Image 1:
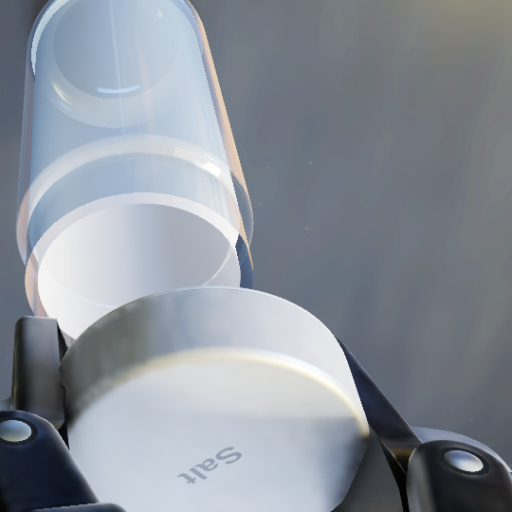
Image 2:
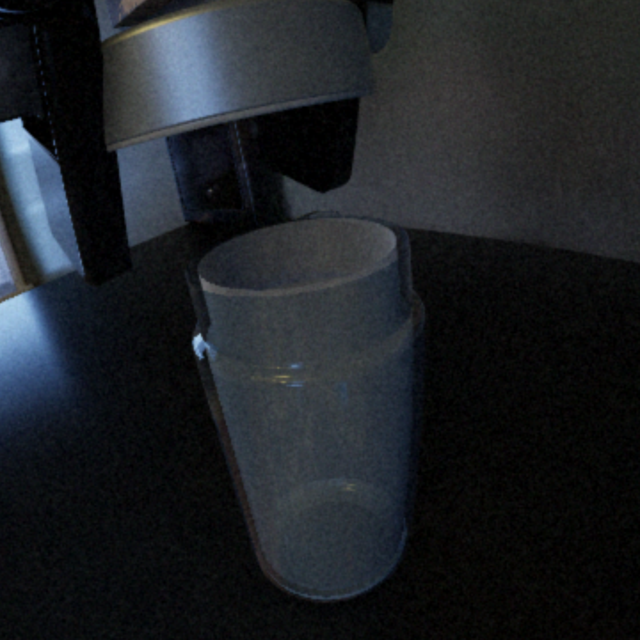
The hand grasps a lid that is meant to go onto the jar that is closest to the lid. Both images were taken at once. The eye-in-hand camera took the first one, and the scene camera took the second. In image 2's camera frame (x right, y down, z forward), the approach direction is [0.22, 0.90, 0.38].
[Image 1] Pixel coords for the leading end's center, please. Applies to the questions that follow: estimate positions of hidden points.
x=198, y=392
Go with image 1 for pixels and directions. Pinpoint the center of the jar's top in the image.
x=134, y=241
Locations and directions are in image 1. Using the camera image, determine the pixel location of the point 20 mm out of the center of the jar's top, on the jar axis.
x=141, y=319
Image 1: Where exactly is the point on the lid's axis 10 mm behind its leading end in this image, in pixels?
x=207, y=446
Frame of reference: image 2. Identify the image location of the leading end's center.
x=231, y=119
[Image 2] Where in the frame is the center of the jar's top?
x=305, y=305
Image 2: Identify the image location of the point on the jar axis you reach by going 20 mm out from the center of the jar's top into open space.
x=287, y=198
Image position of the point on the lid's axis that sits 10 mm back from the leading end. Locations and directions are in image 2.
x=215, y=56
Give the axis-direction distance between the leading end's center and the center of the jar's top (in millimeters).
35 mm
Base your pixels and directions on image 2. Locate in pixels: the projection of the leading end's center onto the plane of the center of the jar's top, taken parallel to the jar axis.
x=273, y=323
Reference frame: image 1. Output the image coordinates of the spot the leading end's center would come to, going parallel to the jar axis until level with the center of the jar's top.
x=176, y=244
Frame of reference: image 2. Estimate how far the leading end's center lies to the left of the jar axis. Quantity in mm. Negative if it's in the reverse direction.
6
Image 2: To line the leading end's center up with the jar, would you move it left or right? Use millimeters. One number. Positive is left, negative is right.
-6
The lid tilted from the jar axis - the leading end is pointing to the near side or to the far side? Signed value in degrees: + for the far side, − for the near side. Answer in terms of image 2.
0
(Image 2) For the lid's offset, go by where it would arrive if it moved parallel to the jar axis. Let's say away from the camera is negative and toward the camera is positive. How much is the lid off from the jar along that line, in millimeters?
+5 mm
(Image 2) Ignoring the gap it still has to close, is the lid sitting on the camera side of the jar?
Yes
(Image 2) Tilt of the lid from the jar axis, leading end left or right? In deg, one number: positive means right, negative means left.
1
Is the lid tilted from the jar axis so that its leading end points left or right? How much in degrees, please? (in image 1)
0°
